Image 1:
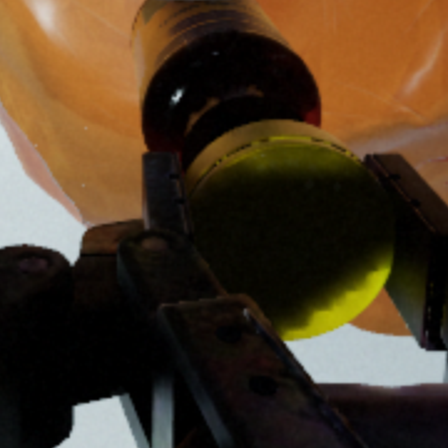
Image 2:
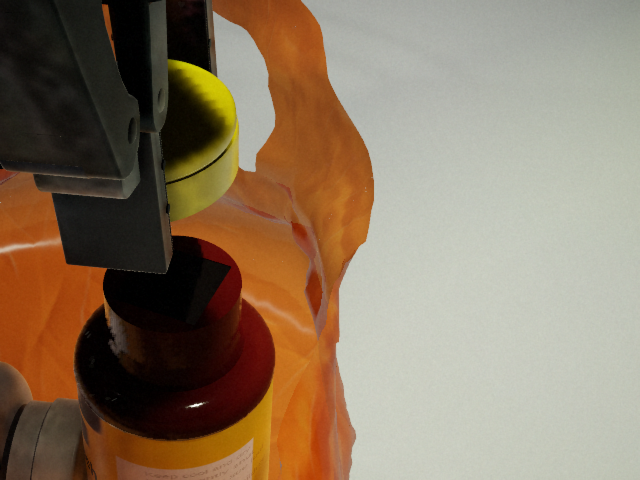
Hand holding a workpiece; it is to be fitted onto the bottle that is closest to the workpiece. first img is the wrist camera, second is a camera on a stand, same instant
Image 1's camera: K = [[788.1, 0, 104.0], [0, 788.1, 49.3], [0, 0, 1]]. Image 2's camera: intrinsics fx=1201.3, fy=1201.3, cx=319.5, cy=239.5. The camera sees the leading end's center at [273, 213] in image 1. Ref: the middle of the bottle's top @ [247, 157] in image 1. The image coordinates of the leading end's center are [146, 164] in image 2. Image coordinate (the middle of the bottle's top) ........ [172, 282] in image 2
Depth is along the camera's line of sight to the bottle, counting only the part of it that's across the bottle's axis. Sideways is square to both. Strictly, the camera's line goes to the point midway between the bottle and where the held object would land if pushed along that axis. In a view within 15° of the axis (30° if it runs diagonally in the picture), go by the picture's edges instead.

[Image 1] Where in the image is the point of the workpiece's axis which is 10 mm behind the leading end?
[284, 236]
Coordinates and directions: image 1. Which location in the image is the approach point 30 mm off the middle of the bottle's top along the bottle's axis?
[272, 218]
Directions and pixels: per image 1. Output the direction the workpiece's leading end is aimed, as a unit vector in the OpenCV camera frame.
[0.00, -0.24, 0.97]
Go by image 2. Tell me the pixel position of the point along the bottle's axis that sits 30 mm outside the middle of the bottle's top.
[169, 185]
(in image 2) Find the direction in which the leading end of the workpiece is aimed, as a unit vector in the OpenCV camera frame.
[0.01, 0.74, 0.68]
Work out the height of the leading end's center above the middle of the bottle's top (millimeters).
36.0
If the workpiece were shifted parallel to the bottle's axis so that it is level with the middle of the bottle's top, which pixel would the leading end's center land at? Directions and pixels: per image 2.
[152, 282]
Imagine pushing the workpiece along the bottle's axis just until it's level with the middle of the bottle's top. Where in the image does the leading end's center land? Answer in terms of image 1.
[243, 139]
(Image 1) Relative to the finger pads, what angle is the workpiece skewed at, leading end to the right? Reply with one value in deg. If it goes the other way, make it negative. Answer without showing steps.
0
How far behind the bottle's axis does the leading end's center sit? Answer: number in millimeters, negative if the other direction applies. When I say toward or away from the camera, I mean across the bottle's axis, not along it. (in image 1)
-4.8
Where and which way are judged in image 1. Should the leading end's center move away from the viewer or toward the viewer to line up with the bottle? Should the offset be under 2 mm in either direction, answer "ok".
away
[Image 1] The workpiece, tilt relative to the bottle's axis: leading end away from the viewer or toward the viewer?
away
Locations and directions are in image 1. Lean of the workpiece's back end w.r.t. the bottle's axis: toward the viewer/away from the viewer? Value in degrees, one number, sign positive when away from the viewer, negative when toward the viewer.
-4
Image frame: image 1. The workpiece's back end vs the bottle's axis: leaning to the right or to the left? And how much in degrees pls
1° right
